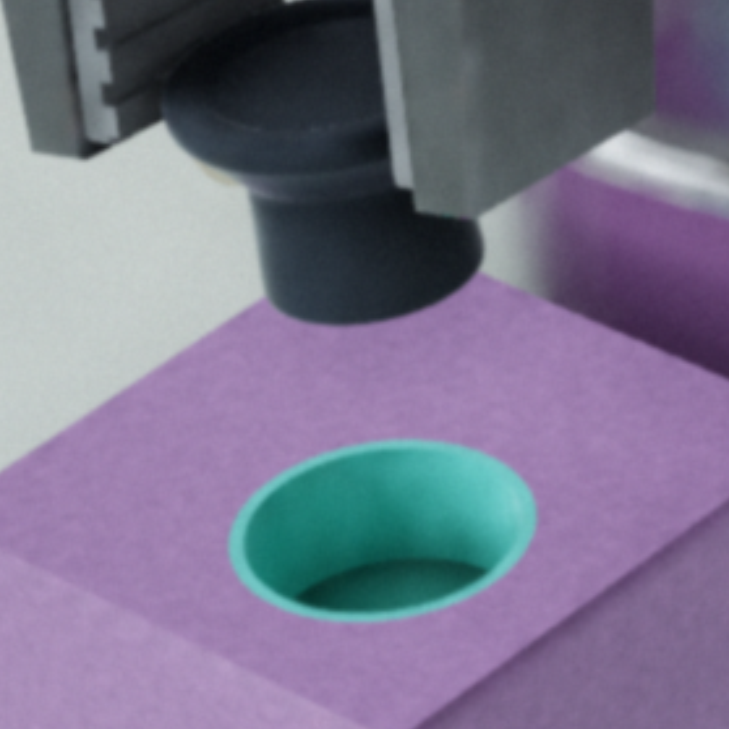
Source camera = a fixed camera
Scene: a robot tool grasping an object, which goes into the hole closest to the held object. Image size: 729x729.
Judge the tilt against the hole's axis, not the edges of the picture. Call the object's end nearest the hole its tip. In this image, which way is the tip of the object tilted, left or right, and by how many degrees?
Right, 3 degrees

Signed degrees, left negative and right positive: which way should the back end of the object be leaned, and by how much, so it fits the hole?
+3°

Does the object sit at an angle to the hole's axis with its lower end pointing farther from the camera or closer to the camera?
Closer

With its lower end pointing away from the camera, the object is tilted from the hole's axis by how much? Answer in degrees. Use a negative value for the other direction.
-6

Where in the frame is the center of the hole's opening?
x=382, y=529

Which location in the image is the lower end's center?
x=375, y=271

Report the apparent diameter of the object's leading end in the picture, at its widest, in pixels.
225

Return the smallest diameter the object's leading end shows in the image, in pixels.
104

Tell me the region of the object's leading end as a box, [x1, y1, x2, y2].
[264, 216, 486, 328]

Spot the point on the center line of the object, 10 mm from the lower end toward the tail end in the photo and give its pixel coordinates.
x=349, y=150

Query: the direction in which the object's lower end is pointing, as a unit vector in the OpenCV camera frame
[0.16, 0.86, 0.49]

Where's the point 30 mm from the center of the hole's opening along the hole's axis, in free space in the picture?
x=332, y=189

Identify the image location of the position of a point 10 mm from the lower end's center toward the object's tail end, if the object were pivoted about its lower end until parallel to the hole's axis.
x=358, y=155

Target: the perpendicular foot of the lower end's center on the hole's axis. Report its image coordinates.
x=346, y=280

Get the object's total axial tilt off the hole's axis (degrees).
7
